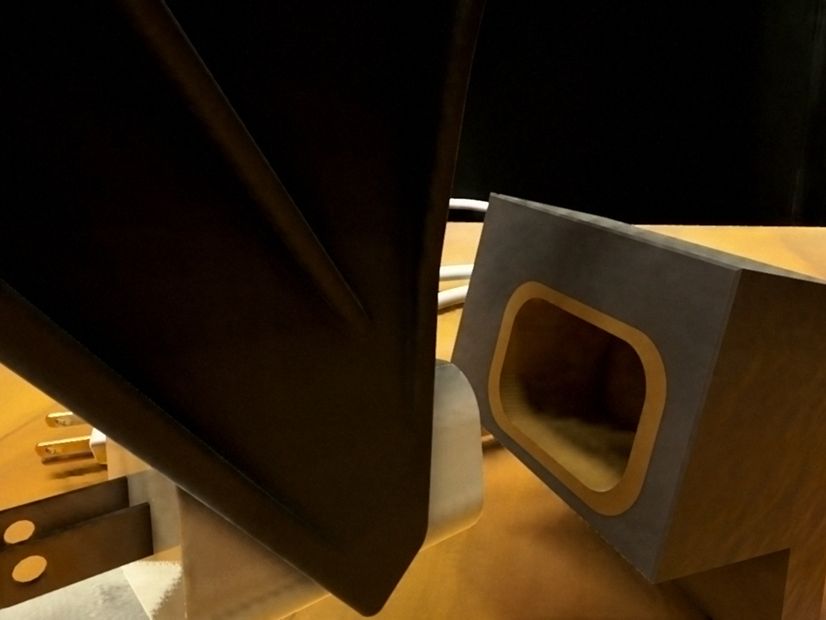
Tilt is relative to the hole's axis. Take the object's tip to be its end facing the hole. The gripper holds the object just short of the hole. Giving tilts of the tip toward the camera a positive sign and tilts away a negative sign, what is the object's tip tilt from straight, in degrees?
-5°

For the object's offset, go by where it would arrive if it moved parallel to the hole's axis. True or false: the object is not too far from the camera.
True

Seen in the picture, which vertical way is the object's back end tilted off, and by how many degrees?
Down, 13°

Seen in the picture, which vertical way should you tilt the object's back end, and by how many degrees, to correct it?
Up, 13°

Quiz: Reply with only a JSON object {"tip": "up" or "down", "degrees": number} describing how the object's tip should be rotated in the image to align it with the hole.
{"tip": "down", "degrees": 13}

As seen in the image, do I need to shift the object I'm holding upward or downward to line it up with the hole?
upward

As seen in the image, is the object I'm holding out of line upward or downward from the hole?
downward

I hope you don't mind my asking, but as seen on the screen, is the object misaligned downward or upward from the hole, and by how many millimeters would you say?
Downward, 7.4 mm

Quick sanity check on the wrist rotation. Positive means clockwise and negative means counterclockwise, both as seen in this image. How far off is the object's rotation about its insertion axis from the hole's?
-14°

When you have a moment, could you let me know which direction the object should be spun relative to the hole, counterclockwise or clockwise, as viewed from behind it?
Clockwise
